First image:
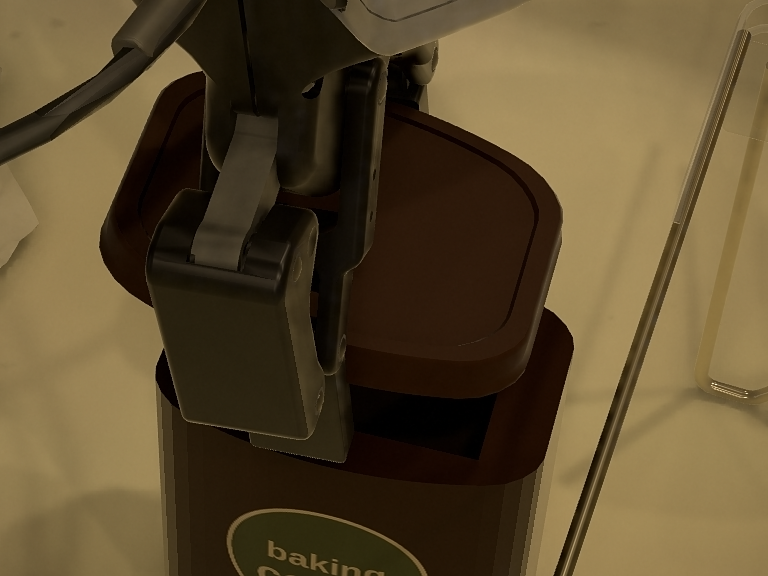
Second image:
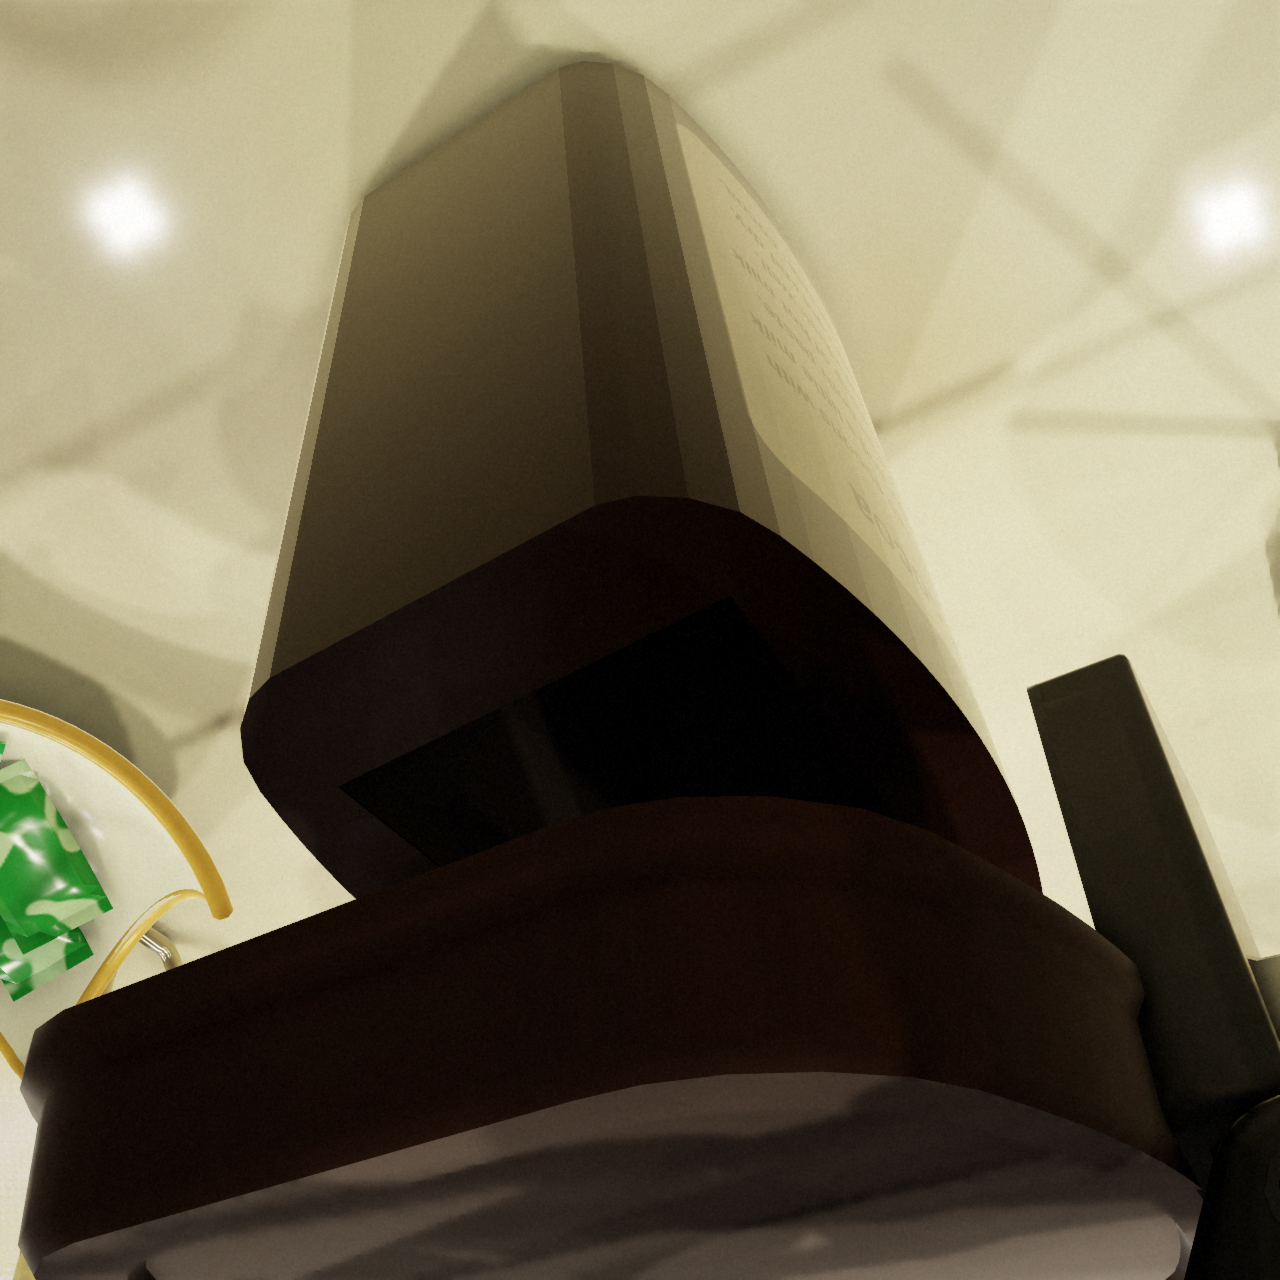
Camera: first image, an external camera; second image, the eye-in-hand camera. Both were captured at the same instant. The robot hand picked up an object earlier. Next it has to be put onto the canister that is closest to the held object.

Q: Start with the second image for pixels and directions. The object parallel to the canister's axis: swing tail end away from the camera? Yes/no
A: no
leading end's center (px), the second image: [724, 1125]
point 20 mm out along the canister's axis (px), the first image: [369, 303]
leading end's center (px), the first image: [333, 242]
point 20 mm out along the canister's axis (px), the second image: [717, 1043]
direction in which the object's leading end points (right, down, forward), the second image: [-0.09, -0.78, 0.62]
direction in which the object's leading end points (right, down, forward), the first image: [-0.15, 0.55, 0.82]
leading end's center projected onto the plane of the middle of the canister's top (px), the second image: [682, 802]
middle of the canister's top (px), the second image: [694, 867]
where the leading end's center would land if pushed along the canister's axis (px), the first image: [329, 334]
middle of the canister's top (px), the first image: [366, 357]
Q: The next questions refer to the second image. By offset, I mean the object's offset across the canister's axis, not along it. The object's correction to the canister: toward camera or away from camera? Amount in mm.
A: Away from camera, 10.9 mm.
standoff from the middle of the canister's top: 32.9 mm
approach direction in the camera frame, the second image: [-0.08, -0.69, 0.72]
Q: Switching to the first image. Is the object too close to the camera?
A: No.
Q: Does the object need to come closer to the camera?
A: Yes.
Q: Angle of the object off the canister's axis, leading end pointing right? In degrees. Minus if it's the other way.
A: -6
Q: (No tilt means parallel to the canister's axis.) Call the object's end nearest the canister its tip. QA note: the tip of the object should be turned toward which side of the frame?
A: Right
